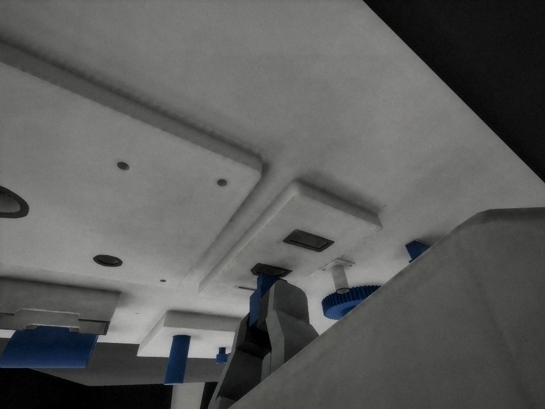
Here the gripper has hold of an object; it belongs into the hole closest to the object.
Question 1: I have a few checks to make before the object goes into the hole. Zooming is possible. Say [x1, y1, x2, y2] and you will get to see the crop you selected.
[210, 220, 310, 320]
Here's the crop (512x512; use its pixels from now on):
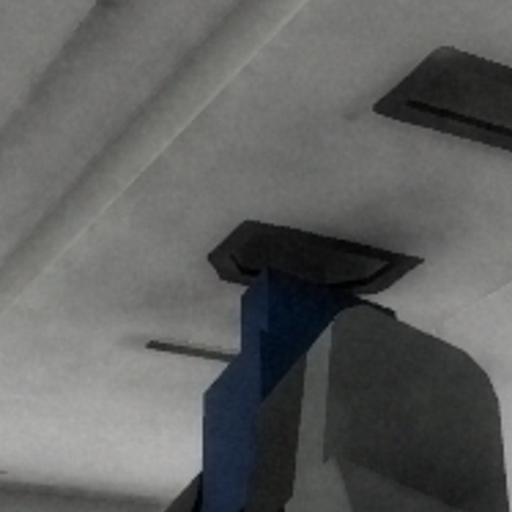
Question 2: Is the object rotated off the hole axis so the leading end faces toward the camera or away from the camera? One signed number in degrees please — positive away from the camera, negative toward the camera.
15
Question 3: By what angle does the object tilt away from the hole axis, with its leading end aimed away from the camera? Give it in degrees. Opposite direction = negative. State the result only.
15
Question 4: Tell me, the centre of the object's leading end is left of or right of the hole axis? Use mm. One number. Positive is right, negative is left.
0.6
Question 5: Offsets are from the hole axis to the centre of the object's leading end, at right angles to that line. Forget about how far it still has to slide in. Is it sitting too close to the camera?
No
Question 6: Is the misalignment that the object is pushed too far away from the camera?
Yes
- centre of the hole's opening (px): (306, 266)
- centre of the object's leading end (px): (314, 308)
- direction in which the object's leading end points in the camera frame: [-0.06, -0.55, 0.83]
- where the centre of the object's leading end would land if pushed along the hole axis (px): (312, 275)
